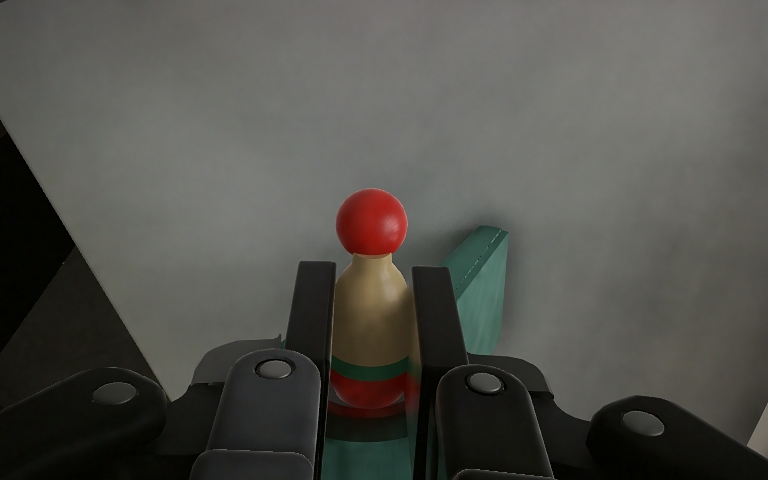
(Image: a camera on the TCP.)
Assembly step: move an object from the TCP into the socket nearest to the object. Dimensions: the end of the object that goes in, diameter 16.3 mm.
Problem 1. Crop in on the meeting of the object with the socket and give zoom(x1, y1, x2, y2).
zoom(100, 70, 510, 480)
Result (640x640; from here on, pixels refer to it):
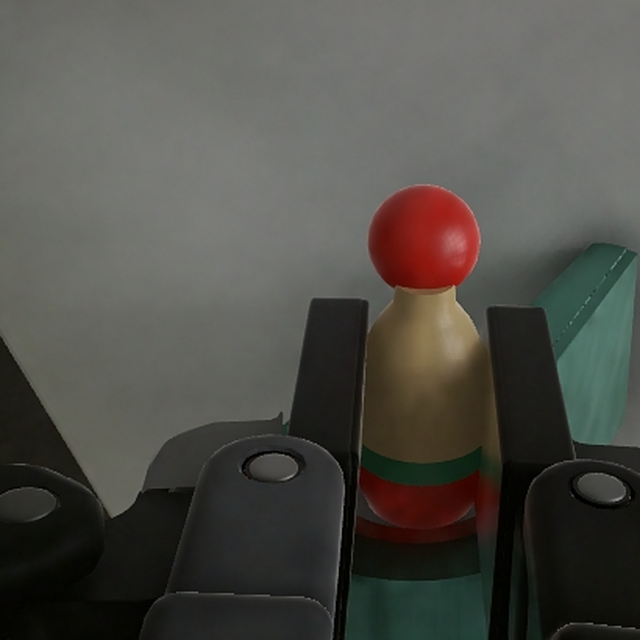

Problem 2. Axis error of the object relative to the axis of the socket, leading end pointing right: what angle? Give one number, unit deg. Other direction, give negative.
-1

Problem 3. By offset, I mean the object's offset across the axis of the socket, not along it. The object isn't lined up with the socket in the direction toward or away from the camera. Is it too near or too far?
Too near

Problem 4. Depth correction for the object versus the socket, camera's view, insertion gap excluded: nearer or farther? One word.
farther

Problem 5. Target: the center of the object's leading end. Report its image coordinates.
(420, 499)

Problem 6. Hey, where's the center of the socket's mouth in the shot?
(418, 469)

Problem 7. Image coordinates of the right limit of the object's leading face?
(476, 499)

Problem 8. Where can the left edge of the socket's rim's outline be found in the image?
(326, 470)

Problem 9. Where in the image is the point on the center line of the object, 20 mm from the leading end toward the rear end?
(423, 352)

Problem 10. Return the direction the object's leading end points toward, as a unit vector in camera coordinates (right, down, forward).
[-0.03, 0.89, 0.46]

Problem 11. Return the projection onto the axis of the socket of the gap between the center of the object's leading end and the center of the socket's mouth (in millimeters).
0.3 mm

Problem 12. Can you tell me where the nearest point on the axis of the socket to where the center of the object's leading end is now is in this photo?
(417, 467)

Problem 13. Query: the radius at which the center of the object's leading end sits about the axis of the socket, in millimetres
6.1 mm
